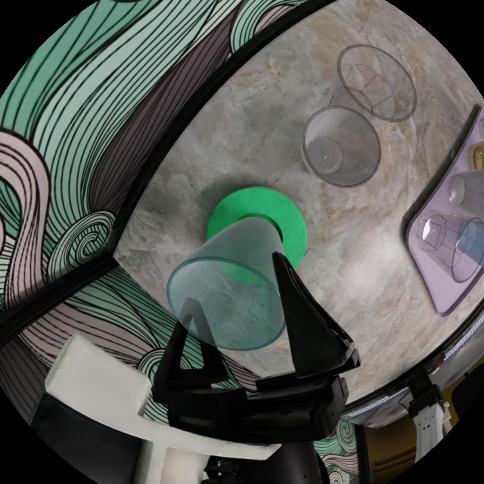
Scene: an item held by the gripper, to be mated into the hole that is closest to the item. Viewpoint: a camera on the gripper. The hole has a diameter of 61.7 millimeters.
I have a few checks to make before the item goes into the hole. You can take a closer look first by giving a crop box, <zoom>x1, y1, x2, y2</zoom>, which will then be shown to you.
<zoom>150, 180, 310, 340</zoom>
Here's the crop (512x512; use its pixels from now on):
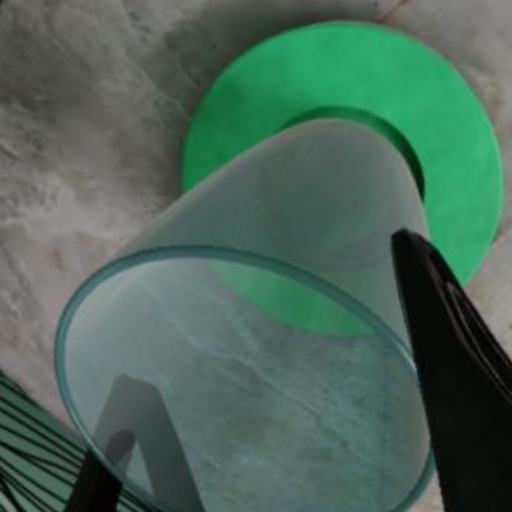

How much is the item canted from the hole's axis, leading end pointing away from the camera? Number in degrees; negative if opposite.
-6.2

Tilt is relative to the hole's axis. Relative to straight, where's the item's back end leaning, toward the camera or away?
It's leaning away from the camera.

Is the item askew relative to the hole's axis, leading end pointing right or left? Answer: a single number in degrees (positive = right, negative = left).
0.6
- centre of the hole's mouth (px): (337, 191)
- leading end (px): (334, 194)
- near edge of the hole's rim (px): (368, 111)
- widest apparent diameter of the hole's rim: 173 px
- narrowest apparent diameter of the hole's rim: 164 px
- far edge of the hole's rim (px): (309, 265)
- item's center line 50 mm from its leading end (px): (305, 266)
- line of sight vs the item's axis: 25.4 deg
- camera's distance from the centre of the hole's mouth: 21.9 cm
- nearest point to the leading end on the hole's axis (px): (336, 194)
